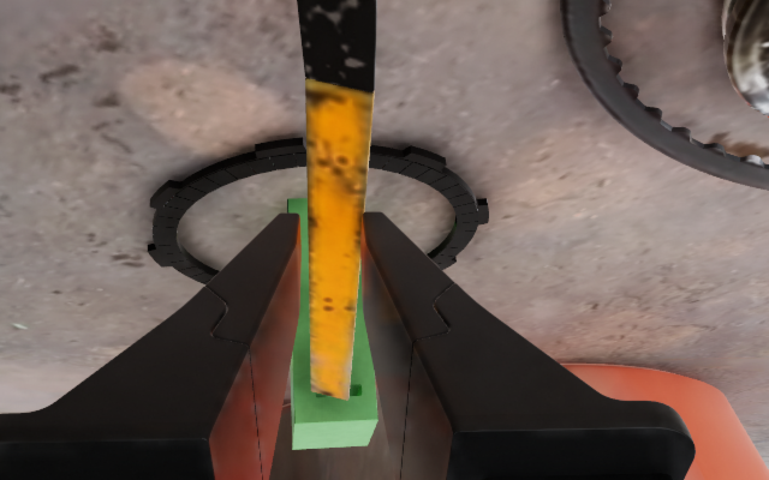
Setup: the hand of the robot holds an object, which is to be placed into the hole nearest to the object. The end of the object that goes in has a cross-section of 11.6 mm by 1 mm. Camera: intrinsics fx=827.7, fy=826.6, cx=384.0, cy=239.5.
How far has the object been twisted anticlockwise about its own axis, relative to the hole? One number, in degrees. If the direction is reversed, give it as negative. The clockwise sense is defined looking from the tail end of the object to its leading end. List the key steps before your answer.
Across its leading end, its midline runs from [311, 390] to [348, 399]
Matched to the hole, that would run from [310, 396] to [349, 393]
So it's rolled about 19° clockwise
=> -19
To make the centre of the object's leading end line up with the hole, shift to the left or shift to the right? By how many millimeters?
right, 2.3 mm
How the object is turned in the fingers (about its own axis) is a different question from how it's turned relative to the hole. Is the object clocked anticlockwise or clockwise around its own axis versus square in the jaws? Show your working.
Across its leading end, its midline runs from [311, 390] to [348, 399]
Square in the fingers, that would run from [310, 395] to [349, 394]
So it's rolled about 16° clockwise
=> clockwise
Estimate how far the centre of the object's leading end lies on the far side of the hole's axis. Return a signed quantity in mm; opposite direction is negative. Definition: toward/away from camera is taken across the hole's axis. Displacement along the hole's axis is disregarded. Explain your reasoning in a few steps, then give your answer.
Leading end at [329, 394], hole at [338, 391]
Gap along the axis ≈ 6.0 mm
Pushed straight in, it lands at [328, 400]
Its miss has a component of 11.4 px nearer to the camera
Scale that way ≈ 3.23 px/mm
Offset = 11.4 / 3.23 = 3.5 mm
=> -3.5
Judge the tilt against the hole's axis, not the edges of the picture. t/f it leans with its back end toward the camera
false
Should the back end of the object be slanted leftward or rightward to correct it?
It should be slanted rightward.
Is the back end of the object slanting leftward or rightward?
It slants leftward.
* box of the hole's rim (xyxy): [315, 384, 362, 397]
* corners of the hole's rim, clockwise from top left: [315, 386], [361, 384], [362, 395], [315, 397]
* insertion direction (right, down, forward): [-0.12, 0.45, 0.88]
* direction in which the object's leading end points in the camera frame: [-0.06, 0.52, 0.85]
